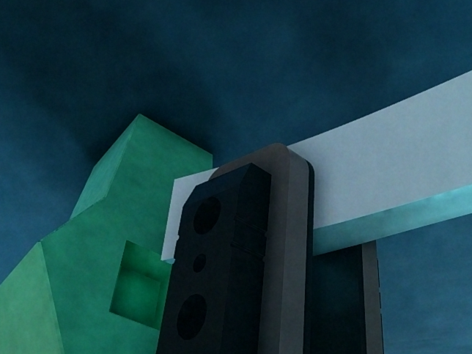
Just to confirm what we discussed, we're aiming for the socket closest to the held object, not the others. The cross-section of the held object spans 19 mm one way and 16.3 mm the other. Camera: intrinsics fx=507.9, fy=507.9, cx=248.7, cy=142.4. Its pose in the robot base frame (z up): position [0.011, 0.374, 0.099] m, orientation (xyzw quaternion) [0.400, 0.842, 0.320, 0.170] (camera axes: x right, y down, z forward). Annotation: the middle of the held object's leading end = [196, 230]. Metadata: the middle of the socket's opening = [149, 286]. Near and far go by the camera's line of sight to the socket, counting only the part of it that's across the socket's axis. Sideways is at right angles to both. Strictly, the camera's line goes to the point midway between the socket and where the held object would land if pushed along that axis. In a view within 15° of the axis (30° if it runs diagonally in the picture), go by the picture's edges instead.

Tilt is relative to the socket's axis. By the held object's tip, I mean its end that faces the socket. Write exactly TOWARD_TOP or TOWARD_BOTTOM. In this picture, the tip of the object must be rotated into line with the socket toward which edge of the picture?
TOWARD_BOTTOM
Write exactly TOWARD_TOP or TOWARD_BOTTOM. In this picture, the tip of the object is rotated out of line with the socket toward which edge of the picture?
TOWARD_TOP
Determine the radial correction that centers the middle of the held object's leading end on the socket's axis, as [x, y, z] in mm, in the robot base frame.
[0.0, 3.1, 1.1]
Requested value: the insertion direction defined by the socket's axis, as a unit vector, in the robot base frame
[1.00, 0.00, 0.00]
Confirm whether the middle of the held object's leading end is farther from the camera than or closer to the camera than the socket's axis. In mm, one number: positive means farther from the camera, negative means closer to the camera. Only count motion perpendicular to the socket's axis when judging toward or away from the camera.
-0.8
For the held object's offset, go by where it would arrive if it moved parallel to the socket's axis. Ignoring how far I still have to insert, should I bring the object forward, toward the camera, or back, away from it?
I should bring it back.
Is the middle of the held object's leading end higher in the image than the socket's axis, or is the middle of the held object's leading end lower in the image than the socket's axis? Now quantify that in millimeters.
3.1 mm higher
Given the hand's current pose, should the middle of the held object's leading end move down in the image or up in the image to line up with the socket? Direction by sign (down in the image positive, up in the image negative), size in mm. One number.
+3.1
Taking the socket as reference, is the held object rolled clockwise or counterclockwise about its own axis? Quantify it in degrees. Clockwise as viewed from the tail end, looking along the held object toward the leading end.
8° counterclockwise
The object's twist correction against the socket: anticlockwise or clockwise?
The twist correction is clockwise.
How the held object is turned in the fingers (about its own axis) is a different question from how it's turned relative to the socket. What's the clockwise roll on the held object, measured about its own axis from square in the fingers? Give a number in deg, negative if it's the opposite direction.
0
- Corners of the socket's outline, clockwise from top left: [126, 239], [182, 264], [173, 335], [108, 311]
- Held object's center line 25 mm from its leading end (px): [281, 200]
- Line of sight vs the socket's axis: 39°
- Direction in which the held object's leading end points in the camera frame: [-0.73, 0.34, 0.60]
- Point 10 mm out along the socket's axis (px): [170, 269]
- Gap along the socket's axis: 25.4 mm
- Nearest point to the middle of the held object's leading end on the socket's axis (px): [206, 240]
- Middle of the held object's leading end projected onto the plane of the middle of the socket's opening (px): [139, 278]
